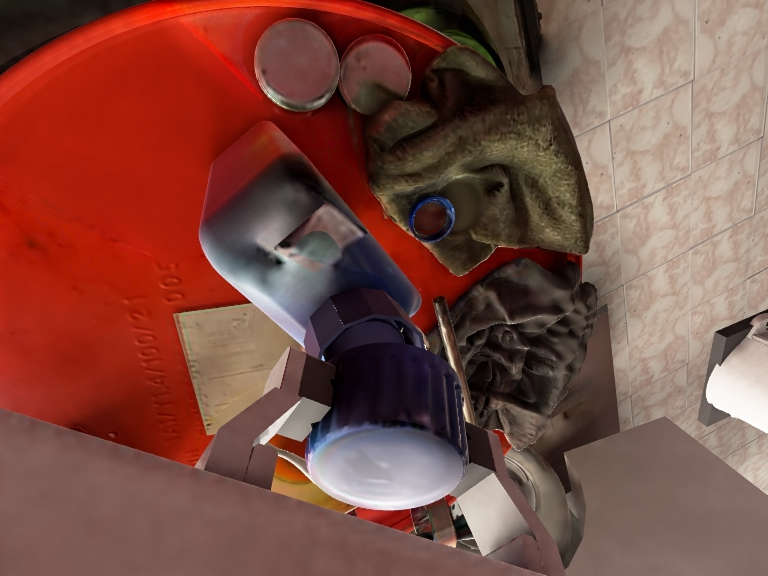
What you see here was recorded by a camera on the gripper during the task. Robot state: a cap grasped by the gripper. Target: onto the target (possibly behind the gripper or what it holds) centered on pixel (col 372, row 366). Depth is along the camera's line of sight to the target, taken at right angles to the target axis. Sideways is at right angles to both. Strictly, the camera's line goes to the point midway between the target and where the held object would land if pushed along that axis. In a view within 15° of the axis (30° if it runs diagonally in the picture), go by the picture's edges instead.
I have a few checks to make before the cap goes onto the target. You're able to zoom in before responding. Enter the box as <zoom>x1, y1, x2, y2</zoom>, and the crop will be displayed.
<zoom>260, 260, 530, 530</zoom>
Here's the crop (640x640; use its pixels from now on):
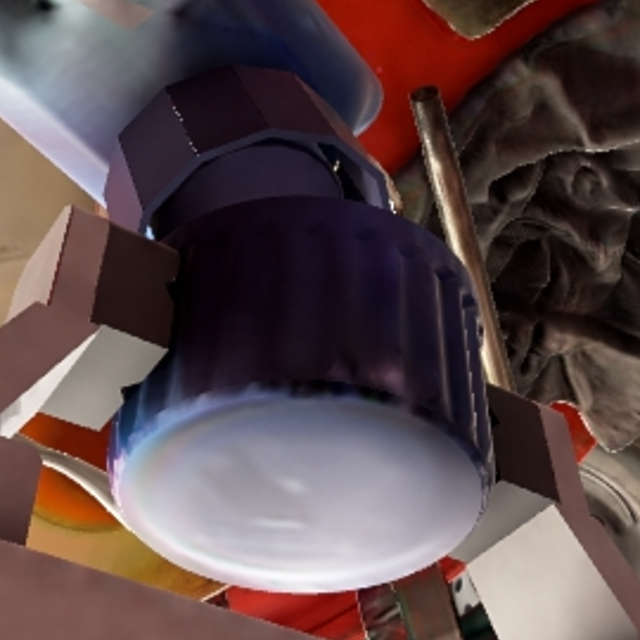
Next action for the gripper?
Tilt the cap's tail end 21° right and 4° to the near side, pivoting on its leading end. Then slide it straight on.
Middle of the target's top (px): (266, 252)
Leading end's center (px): (302, 323)
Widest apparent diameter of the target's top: 279 px
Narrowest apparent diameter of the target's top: 218 px
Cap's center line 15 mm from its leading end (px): (301, 418)
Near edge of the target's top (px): (213, 145)
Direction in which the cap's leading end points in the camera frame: [0.02, -0.60, 0.80]
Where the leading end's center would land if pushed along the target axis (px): (266, 252)
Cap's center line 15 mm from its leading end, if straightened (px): (339, 398)
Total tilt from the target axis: 22°
